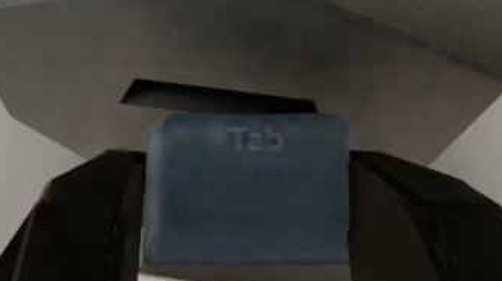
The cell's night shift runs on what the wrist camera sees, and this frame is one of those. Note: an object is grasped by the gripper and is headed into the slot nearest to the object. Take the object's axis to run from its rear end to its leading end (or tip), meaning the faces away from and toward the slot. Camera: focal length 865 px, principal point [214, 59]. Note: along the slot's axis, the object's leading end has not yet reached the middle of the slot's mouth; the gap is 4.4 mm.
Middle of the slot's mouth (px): [222, 103]
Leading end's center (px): [252, 116]
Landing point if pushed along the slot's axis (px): [255, 84]
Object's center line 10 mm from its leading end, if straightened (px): [243, 192]
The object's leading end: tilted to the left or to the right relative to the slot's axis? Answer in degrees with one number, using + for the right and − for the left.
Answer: -8
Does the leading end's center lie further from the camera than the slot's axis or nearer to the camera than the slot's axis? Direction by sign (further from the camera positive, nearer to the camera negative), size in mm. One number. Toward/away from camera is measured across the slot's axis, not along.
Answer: -8.9
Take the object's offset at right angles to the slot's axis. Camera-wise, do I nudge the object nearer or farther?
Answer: farther
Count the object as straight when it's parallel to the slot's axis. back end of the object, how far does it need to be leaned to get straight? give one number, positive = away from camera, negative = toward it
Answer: -4°
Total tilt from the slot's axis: 8°
